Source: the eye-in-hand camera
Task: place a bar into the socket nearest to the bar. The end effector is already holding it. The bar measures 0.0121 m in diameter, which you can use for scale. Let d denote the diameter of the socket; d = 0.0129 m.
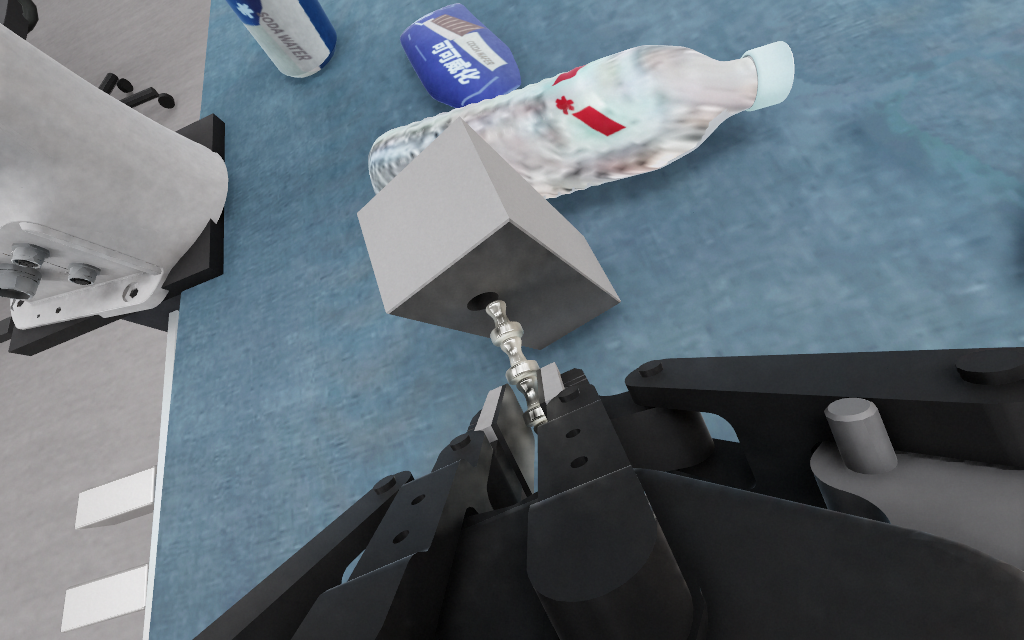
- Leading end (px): [494, 303]
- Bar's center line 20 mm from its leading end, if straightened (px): [513, 349]
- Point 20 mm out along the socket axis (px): [501, 346]
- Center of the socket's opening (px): [482, 301]

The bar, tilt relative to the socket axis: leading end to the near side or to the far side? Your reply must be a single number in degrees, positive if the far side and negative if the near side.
0
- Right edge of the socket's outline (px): [498, 295]
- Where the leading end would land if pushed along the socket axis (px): [491, 297]

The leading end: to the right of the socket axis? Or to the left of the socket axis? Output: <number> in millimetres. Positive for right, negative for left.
+4

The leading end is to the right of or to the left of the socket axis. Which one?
Right

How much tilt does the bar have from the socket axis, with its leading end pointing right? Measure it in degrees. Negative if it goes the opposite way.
0

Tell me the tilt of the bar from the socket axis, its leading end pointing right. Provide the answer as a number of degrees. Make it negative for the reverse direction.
0
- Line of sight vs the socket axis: 63°
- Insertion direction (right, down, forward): [-0.37, -0.84, 0.39]
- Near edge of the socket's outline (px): [479, 294]
